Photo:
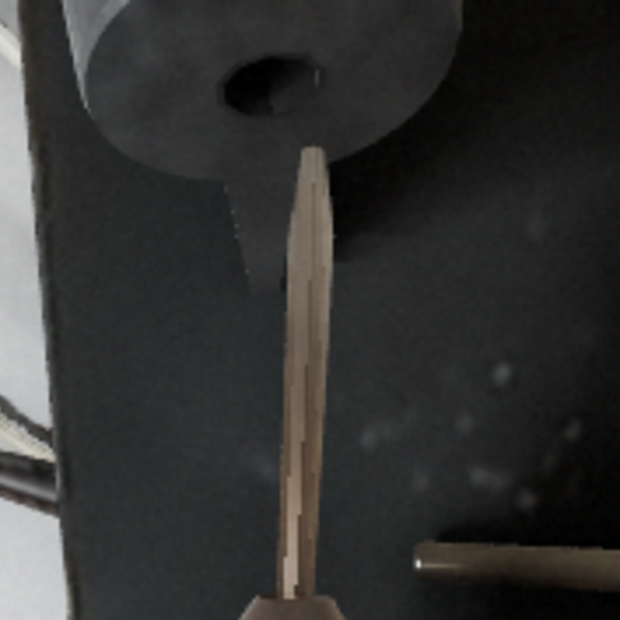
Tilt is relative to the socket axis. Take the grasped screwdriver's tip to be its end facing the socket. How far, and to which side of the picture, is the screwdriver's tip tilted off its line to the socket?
10° to the right

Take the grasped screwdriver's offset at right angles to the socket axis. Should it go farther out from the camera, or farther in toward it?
Farther in toward the camera, 2 mm.

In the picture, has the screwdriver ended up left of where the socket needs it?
No

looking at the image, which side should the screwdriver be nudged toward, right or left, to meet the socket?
left

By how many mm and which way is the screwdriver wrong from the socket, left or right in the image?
3 mm right
